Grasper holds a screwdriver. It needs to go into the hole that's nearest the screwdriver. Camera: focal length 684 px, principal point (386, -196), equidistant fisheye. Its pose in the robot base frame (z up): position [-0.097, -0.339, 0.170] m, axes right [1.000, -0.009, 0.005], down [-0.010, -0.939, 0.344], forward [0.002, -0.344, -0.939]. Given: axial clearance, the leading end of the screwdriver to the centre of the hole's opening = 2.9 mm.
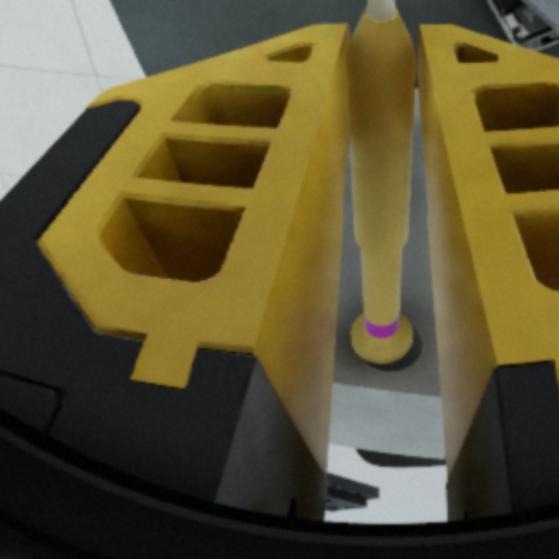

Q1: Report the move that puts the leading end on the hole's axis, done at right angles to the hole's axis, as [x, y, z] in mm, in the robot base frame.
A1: [1.9, 0.0, 0.1]
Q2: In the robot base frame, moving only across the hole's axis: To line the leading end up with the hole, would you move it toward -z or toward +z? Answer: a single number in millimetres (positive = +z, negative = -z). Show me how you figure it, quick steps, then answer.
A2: Move to the right ≈ 1.9 mm, along [1.00, 0.00, -0.02]
Move further from the camera ≈ -0.2 mm, along [-0.02, 0.00, -1.00]
z: 1.9 × -0.02 + -0.2 × -1.0 = 0.2 mm
Final answer: 0.2
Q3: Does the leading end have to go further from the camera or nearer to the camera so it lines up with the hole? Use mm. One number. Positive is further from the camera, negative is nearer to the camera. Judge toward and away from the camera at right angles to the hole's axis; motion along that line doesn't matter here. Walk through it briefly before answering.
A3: Leading end at (381, 339), hole at (390, 344)
Gap along the axis ≈ 2.9 mm
Pushed straight in, it lands at (381, 344)
Its miss has a component of 0.6 px further from the camera
Scale that way ≈ 3.53 px/mm
Offset = 0.6 / 3.53 = 0.2 mm
Final answer: -0.2
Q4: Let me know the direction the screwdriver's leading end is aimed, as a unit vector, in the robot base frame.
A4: [-0.01, -1.00, -0.02]
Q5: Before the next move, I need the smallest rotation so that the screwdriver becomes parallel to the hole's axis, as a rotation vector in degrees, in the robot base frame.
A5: [-1, 0, 1]
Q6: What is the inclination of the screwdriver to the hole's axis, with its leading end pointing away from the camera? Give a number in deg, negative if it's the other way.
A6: 1
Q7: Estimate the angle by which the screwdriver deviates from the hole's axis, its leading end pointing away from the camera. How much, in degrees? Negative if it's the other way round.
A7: 1
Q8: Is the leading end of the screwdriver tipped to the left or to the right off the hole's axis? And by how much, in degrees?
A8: left, 1°
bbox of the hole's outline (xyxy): [358, 319, 422, 371]
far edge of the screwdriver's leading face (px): (381, 314)
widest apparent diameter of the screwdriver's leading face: 61 px
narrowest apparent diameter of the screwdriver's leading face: 50 px
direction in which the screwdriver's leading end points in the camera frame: [0.00, 0.93, 0.36]
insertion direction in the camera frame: [0.01, 0.94, 0.34]
